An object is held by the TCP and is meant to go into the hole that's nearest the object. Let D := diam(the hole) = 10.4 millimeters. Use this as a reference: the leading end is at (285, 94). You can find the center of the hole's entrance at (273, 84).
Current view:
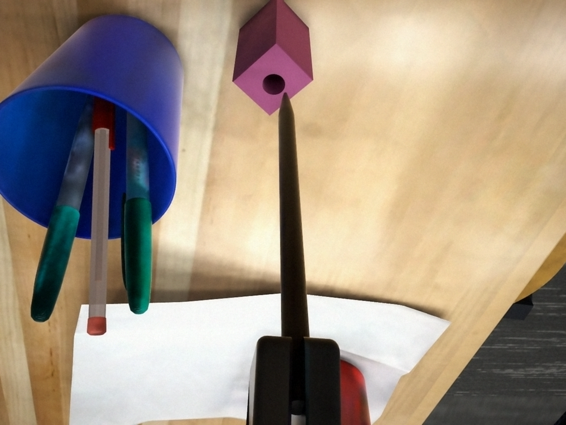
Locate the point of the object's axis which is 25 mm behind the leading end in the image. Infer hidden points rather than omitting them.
(286, 120)
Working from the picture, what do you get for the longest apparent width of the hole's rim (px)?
23
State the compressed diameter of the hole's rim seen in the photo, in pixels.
21
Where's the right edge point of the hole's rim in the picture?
(285, 84)
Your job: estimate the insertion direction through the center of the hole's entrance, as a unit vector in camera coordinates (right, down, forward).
[0.00, -0.66, 0.75]
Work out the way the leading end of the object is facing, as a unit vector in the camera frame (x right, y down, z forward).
[-0.01, -0.57, 0.82]
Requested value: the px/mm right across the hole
2.2
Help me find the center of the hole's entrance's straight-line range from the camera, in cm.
26.2 cm
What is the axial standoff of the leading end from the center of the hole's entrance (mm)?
25.5
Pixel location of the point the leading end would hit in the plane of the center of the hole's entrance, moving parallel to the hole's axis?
(285, 65)
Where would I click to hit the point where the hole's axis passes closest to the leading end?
(273, 114)
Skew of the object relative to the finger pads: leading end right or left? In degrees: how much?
0°
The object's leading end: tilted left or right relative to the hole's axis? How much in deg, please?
1° left
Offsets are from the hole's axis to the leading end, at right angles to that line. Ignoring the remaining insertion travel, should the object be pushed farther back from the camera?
Yes.
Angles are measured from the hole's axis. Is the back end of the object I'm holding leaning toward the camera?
Yes.
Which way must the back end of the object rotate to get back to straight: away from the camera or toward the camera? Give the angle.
Away from the camera, 7°
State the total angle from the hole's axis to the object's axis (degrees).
7
